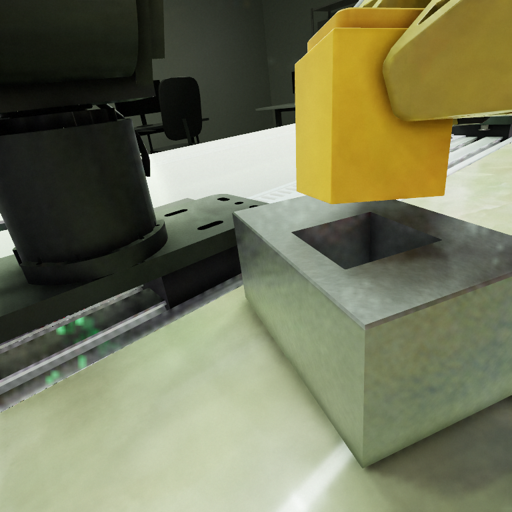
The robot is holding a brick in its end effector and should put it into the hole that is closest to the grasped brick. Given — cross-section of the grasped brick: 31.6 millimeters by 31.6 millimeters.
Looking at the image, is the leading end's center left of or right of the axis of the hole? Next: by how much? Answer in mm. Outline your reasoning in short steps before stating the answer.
Leading end at (361, 193), hole at (359, 235)
Gap along the axis ≈ 12.9 mm
Pushed straight in, it lands at (360, 233)
Its miss has a component of 1.0 px right
Scale that way ≈ 3.33 px/mm
Offset = 1.0 / 3.33 = 0.3 mm
=> 0.3 mm right
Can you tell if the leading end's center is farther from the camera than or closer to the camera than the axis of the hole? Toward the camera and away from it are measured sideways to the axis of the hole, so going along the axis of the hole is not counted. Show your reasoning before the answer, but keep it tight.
Leading end at (361, 193), hole at (359, 235)
Gap along the axis ≈ 12.9 mm
Pushed straight in, it lands at (360, 233)
Its miss has a component of 2.7 px farther from the camera
Scale that way ≈ 1.23 px/mm
Offset = 2.7 / 1.23 = 2.2 mm
=> farther
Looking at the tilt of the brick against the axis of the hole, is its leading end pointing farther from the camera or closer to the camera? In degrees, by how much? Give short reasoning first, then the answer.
If it were straight, the brick would be seen about 74° from end-on
It's seen about 83° from end-on
Its rear end leans 83 - 74 = 9° farther from the camera, so its leading end points closer to the camera
=> 9 deg closer
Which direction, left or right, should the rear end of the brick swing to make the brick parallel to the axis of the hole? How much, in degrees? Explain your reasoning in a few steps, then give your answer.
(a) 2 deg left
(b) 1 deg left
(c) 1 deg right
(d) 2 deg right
Leading end at (361, 193)
30 mm back along its center line: (366, 83)
If it were straight, that would be at (362, 82)
The difference has a component of 3.6 px right
At about 3.93 px/mm, that's 3.6 / 3.93 = 0.9 mm
Its rear end leans asin(0.9 / 30) = 2° that way, so its leading end points left
=> a
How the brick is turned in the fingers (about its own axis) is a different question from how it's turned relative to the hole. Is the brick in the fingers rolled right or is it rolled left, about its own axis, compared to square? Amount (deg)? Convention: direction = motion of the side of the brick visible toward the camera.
11 deg left
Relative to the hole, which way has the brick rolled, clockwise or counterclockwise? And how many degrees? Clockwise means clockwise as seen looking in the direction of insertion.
10 deg clockwise
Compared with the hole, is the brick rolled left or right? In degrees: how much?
10 deg left
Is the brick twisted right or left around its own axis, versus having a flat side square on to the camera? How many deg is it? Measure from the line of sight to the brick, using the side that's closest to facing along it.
26 deg right
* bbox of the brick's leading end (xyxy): [296, 185, 445, 204]
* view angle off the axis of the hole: 67 deg
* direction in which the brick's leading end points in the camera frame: [0.05, 0.95, 0.29]
